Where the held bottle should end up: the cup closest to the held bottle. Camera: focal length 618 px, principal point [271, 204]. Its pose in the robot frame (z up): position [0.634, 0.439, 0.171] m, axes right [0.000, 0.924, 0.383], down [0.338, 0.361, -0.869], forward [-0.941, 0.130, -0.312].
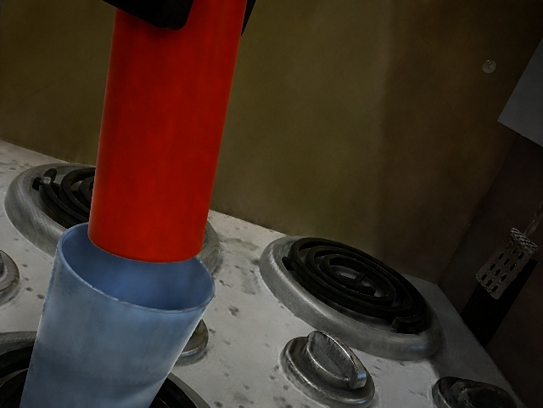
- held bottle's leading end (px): [145, 243]
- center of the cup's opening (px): [139, 263]
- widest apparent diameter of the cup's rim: 155 px
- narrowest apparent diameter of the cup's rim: 73 px
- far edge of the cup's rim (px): [151, 233]
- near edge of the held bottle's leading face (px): [136, 262]
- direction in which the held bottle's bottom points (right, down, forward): [-0.19, 0.95, 0.24]
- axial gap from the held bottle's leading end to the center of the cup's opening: 7.1 mm
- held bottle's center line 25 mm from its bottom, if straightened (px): [173, 168]
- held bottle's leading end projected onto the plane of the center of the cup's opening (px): [137, 263]
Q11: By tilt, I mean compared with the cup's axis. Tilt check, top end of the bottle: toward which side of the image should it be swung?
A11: Right
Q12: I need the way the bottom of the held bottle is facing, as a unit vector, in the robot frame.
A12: [0.09, 0.20, -0.98]
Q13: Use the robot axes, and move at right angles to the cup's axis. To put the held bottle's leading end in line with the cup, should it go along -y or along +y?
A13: +y
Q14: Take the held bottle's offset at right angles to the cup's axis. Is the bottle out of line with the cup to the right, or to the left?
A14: left
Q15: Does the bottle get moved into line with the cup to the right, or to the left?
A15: right
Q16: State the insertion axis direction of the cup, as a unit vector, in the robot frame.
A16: [0.00, 0.00, -1.00]
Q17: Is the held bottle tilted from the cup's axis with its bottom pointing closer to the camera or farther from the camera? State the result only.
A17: closer
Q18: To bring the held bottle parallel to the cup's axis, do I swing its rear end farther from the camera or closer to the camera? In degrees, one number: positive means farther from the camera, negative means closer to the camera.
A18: -6
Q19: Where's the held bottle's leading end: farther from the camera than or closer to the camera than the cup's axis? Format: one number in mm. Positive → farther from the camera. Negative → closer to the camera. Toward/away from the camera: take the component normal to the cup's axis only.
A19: -0.5
